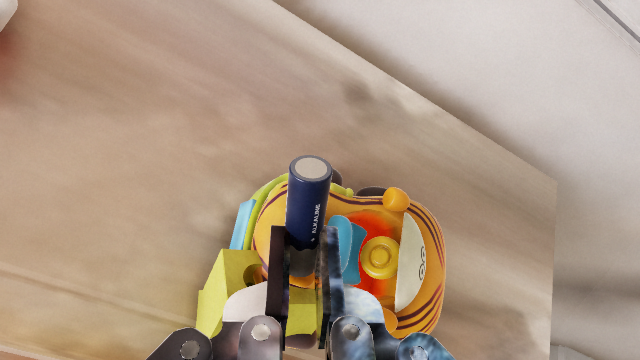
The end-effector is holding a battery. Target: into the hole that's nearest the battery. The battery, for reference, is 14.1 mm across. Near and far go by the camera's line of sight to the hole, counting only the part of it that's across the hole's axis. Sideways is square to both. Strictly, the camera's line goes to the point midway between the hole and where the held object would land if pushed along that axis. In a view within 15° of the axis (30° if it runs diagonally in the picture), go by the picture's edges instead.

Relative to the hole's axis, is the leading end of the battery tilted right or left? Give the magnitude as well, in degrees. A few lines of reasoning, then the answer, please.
Leading end at (299, 265)
50 mm back along its center line: (311, 168)
If it were straight, that would be at (356, 178)
The difference has a component of 43.8 px left
At about 3.09 px/mm, that's 43.8 / 3.09 = 14.2 mm
Its back end leans asin(14.2 / 50) = 16° that way, so its leading end points right
Answer: Right, 16 degrees

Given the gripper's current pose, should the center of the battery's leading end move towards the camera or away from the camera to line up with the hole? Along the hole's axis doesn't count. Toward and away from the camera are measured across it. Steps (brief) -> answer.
Leading end at (299, 265), hole at (260, 278)
Gap along the axis ≈ 23.6 mm
Pushed straight in, it lands at (278, 296)
Its miss has a component of 5.0 px towards the camera
Scale that way ≈ 1.9 px/mm
Offset = 5.0 / 1.9 = 2.6 mm
Answer: Away

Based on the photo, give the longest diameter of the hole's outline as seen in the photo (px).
35 px

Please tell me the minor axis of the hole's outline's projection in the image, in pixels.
29 px

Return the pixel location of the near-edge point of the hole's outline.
(251, 290)

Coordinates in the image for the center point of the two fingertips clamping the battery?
(301, 242)

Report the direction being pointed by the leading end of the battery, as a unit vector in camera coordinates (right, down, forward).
[-0.11, 0.75, 0.65]

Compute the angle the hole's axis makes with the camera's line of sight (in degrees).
38 degrees
